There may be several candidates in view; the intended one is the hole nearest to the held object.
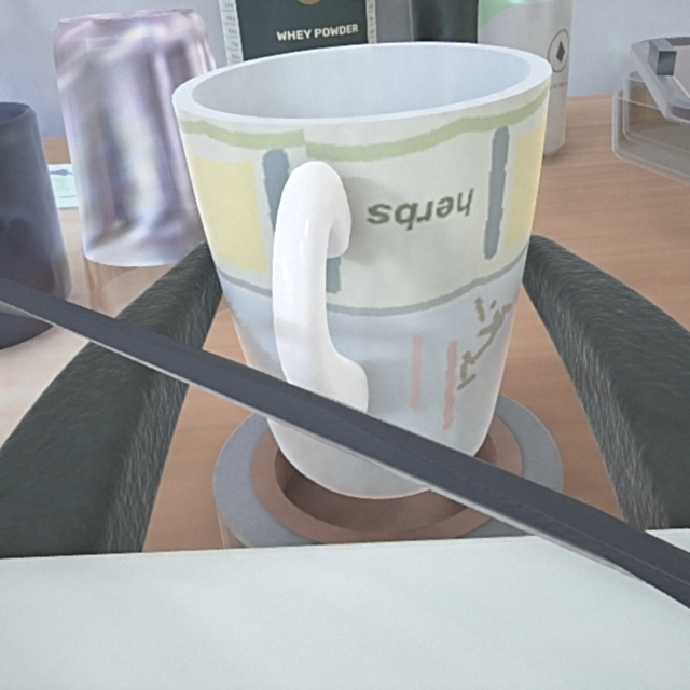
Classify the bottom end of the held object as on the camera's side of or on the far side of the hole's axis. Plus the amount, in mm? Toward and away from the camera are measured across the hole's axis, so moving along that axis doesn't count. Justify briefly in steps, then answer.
Bottom at (381,436), hole at (384,454)
Gap along the axis ≈ 5.8 mm
Pushed straight in, it lands at (383,455)
Its miss has a component of 0.4 px towards the camera
Scale that way ≈ 2.35 px/mm
Offset = 0.4 / 2.35 = 0.2 mm
Answer: 0.2 mm to the camera's side
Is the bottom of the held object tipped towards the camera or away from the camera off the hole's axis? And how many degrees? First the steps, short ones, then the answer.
Bottom at (381,436)
50 mm back along its center line: (370,255)
If it were straight, that would be at (371,251)
The difference has a component of 3.9 px towards the camera
At about 1.64 px/mm, that's 3.9 / 1.64 = 2.4 mm
Its top leans asin(2.4 / 50) = 3° that way, so its bottom points away from the camera
Answer: 3 deg away
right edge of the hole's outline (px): (496,449)
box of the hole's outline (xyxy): [274, 396, 497, 531]
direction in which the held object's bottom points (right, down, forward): [0.08, 0.86, 0.51]
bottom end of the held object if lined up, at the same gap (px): (383,436)
